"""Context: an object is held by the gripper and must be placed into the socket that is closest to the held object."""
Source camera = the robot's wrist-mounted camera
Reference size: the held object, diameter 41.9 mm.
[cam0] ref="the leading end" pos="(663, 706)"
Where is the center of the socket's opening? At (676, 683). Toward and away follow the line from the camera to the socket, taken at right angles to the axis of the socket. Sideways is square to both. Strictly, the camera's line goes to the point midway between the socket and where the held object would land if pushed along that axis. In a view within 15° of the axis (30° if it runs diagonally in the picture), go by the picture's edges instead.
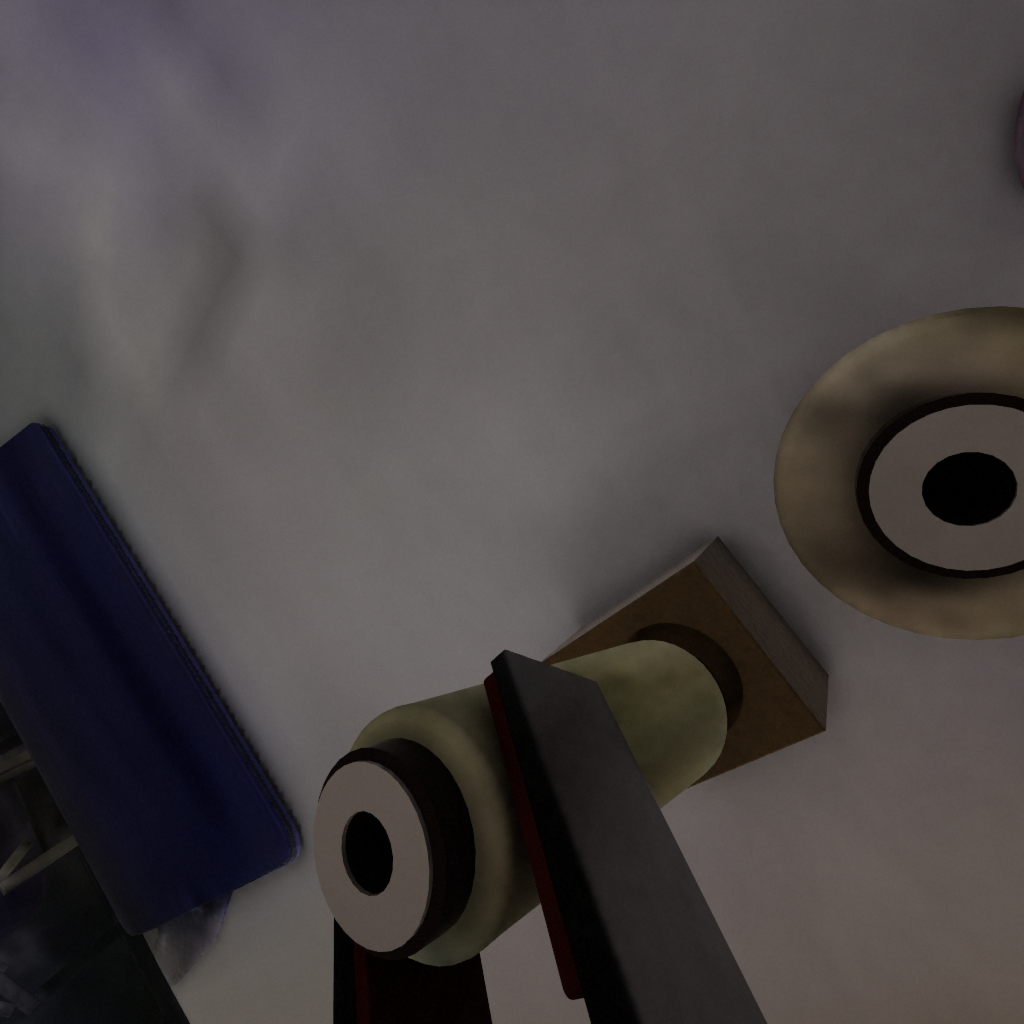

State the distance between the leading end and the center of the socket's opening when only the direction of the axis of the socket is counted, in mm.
23.8 mm
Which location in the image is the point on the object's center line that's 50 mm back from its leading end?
(591, 741)
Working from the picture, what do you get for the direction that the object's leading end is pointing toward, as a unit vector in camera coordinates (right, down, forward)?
[0.57, 0.12, 0.81]
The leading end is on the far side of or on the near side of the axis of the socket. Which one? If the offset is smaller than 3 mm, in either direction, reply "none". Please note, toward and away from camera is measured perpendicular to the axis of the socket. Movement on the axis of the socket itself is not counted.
Near side
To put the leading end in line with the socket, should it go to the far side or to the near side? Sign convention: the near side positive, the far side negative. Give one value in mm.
-4.0
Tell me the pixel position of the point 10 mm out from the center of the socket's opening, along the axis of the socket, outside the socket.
(668, 695)
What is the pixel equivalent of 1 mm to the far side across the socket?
2.5
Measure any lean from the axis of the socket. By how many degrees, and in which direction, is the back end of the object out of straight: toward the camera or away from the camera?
12°, toward the camera
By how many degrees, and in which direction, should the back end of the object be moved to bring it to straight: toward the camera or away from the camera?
12°, away from the camera
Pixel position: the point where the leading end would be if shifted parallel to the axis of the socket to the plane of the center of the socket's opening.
(682, 675)
